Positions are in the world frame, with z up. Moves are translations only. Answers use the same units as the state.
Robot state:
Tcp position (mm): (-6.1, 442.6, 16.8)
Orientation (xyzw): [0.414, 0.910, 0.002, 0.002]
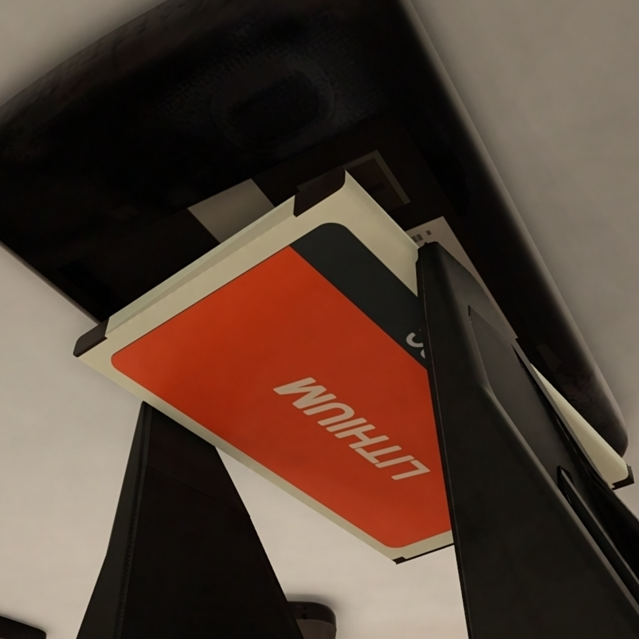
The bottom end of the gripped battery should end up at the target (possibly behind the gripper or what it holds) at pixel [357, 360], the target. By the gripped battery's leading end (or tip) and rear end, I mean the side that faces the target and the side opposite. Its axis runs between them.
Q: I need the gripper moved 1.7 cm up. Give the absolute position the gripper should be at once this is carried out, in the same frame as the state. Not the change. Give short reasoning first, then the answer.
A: Now at (-6.1, 442.6, 16.8)
Move by (0.0, 0.0, 17.0)
x: -6.1 + 0.0 = -6.1
y: 442.6 + 0.0 = 442.6
z: 16.8 + 17.0 = 33.8
Answer: (-6.1, 442.6, 33.8)

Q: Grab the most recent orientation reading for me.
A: [0.414, 0.910, 0.002, 0.002]

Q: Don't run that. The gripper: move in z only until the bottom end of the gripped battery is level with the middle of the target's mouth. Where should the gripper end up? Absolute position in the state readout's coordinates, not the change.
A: (-6.1, 442.6, 9.9)
